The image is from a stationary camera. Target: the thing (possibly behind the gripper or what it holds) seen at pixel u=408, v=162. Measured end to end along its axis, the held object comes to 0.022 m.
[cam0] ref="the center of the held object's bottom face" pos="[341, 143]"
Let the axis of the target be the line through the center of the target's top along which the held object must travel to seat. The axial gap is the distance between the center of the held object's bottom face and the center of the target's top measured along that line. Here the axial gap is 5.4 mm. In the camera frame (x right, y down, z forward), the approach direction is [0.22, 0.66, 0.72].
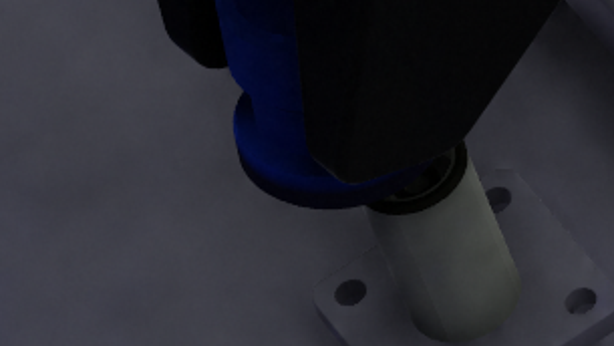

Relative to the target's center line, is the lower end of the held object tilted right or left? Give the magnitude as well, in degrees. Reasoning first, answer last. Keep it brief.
Lower end at [341, 143]
10 mm back along its center line: [321, 37]
If it were straight, that would be at [302, 51]
The difference has a component of 23.7 px right
At about 14.57 px/mm, that's 23.7 / 14.57 = 1.6 mm
Its back end leans asin(1.6 / 10) = 9° that way, so its lower end points left
=> 9° left
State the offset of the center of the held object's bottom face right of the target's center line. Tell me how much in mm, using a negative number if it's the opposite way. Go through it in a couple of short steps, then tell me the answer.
Lower end at [341, 143], target at [408, 162]
Gap along the axis ≈ 5.4 mm
Pushed straight on, it lands at [362, 191]
Its miss has a component of 53.1 px left
Scale that way ≈ 14.33 px/mm
Offset = 53.1 / 14.33 = 3.7 mm
=> -3.7
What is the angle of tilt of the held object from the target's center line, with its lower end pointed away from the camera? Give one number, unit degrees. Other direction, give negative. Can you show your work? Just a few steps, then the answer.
Lower end at [341, 143]
10 mm back along its center line: [321, 37]
If it were straight, that would be at [302, 51]
The difference has a component of 6.8 px farther from the camera
At about 10.4 px/mm, that's 6.8 / 10.4 = 0.7 mm
Its back end leans asin(0.7 / 10) = 4° that way, so its lower end points closer to the camera
=> -4
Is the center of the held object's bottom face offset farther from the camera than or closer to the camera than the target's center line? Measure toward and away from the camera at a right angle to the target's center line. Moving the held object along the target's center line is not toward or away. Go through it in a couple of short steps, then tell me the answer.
Lower end at [341, 143], target at [408, 162]
Gap along the axis ≈ 5.4 mm
Pushed straight on, it lands at [362, 191]
Its miss has a component of 8.7 px closer to the camera
Scale that way ≈ 10.38 px/mm
Offset = 8.7 / 10.38 = 0.8 mm
=> Closer
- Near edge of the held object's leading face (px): [371, 208]
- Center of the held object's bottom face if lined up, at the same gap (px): [387, 114]
